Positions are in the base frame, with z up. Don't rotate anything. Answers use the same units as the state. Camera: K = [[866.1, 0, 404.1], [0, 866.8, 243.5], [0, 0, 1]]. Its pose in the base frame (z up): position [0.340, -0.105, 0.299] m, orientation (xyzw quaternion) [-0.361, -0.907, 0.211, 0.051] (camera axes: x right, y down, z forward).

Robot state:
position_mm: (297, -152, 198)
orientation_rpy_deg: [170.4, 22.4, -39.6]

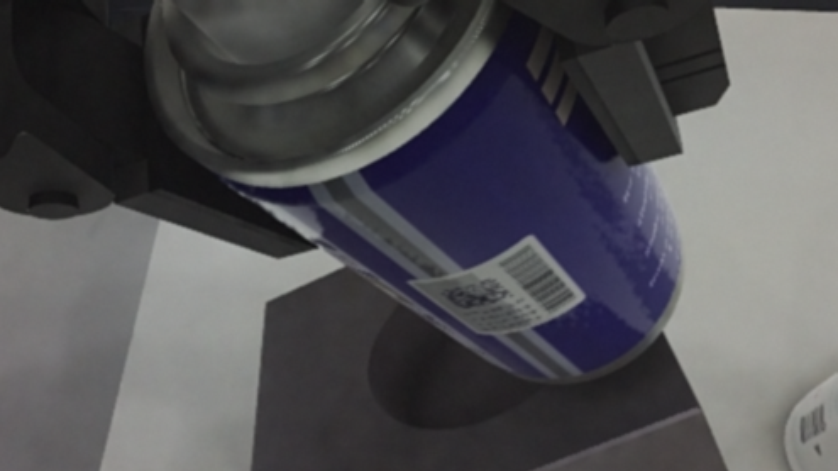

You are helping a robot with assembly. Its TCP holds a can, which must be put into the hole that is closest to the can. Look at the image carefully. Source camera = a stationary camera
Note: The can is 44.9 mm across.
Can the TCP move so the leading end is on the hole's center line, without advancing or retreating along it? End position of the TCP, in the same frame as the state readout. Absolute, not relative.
(313, -168, 187)
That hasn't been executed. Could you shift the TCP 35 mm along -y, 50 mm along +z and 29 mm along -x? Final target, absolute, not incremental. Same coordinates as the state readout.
(268, -187, 248)
